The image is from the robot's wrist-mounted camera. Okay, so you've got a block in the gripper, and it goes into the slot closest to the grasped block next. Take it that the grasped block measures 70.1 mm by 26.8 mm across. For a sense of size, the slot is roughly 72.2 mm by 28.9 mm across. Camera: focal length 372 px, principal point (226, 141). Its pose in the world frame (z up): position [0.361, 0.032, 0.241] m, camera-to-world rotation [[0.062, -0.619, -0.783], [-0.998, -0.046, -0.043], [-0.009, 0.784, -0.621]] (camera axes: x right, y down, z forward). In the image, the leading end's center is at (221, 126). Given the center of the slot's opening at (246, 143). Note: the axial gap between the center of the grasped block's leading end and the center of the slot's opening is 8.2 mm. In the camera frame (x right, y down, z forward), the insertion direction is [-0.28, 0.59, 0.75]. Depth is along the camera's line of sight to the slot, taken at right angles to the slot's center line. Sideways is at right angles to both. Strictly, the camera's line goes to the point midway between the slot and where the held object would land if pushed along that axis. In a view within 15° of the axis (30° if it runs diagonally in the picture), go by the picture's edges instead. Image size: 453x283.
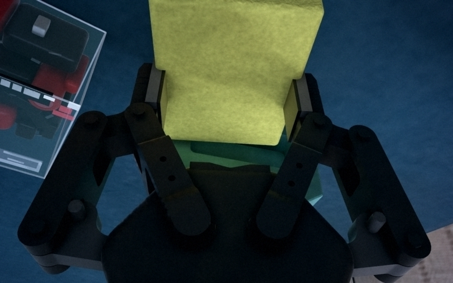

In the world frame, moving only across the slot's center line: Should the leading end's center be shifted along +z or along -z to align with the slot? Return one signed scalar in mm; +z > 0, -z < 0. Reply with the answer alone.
3.2
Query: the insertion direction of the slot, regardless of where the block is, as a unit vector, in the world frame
[-0.97, 0.22, 0.00]
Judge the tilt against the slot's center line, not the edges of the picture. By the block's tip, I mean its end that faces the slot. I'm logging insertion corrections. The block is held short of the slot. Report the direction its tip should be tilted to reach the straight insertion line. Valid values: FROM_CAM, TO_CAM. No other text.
TO_CAM
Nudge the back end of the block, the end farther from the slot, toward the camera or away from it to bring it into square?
Away from it
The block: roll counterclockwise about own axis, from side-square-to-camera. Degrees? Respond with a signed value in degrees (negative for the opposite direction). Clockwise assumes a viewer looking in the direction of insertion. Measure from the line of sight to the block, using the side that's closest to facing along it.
4
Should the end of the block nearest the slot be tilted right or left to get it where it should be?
left
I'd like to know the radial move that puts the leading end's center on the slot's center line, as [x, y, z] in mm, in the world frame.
[-4.3, -18.5, 3.2]
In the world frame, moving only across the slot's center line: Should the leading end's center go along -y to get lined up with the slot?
Yes
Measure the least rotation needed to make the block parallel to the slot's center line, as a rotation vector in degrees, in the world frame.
[1, 4, -12]
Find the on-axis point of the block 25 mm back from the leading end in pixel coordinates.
(224, 100)
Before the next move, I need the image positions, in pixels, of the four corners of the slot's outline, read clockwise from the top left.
(193, 116), (295, 136), (299, 171), (189, 151)
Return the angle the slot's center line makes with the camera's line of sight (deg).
42
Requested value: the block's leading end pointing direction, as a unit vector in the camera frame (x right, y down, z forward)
[-0.08, 0.56, 0.82]
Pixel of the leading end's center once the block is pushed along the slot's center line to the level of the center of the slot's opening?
(217, 134)
